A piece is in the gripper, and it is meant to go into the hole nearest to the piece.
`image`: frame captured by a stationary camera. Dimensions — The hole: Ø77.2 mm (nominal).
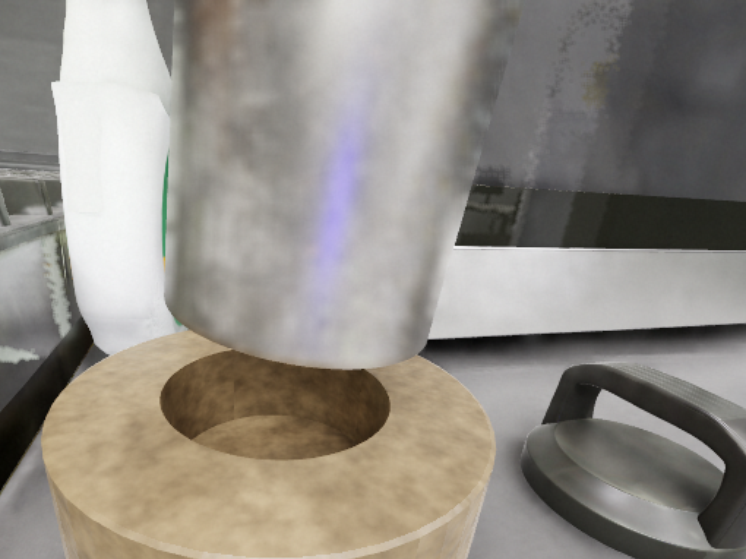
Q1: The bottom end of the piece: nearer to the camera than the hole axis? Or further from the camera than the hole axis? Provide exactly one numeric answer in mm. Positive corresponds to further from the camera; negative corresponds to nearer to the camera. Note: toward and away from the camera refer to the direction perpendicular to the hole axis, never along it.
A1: -8.8
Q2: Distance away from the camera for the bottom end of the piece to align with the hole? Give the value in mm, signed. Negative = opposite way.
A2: +8.8
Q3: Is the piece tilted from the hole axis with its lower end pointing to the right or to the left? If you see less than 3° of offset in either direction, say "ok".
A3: Left
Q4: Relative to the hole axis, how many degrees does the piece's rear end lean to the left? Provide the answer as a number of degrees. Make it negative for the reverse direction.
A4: -6.2
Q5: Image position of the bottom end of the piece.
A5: (297, 314)
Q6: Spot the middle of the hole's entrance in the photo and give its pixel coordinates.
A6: (277, 389)
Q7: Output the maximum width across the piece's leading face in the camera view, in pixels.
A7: 261
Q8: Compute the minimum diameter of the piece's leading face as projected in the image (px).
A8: 84
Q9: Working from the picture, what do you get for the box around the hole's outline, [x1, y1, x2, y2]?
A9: [159, 346, 390, 460]
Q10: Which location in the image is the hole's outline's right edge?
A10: (389, 393)
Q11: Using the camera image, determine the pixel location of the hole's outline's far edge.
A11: (281, 346)
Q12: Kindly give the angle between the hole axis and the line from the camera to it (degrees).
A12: 61.8
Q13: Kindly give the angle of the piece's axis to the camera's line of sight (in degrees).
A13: 72.2
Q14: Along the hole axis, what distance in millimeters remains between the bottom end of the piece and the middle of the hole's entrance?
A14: 29.9 mm
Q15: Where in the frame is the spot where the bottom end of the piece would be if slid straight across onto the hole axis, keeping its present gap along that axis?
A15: (280, 305)
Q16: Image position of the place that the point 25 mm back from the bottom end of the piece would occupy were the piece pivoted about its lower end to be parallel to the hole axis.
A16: (301, 227)
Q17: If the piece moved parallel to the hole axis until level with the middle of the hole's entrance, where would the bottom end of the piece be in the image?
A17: (292, 402)
